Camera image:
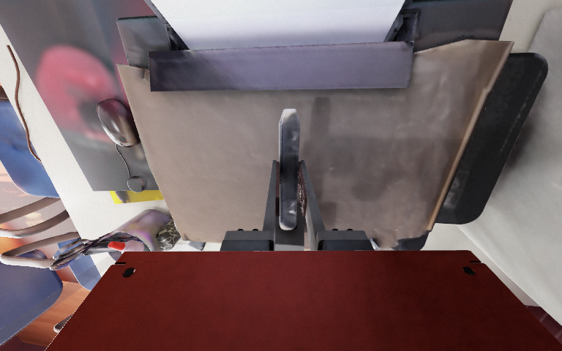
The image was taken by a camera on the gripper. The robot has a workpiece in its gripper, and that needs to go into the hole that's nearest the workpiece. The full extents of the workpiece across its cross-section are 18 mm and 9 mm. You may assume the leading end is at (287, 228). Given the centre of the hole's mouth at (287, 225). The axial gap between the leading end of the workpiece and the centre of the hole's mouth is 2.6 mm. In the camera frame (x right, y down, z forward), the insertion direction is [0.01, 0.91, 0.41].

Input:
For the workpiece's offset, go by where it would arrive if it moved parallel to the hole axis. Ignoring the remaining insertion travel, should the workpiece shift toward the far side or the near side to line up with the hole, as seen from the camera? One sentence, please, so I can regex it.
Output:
It should shift toward the far side.
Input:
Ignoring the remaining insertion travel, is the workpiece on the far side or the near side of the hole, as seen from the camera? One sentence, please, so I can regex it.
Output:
It is on the near side.
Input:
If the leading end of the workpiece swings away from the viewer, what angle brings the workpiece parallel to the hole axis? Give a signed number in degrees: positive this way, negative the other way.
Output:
0
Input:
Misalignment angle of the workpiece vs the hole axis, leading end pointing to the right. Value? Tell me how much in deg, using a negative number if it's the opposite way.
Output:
-1
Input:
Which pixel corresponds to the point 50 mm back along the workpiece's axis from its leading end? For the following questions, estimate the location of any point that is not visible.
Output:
(288, 187)
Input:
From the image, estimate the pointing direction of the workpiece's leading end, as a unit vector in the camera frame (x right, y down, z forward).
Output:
[0.00, 0.91, 0.41]
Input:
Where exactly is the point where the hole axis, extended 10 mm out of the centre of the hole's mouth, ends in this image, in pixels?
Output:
(287, 217)
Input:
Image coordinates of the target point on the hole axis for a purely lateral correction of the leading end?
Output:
(287, 223)
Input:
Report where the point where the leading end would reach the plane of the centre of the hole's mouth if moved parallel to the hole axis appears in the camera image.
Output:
(287, 230)
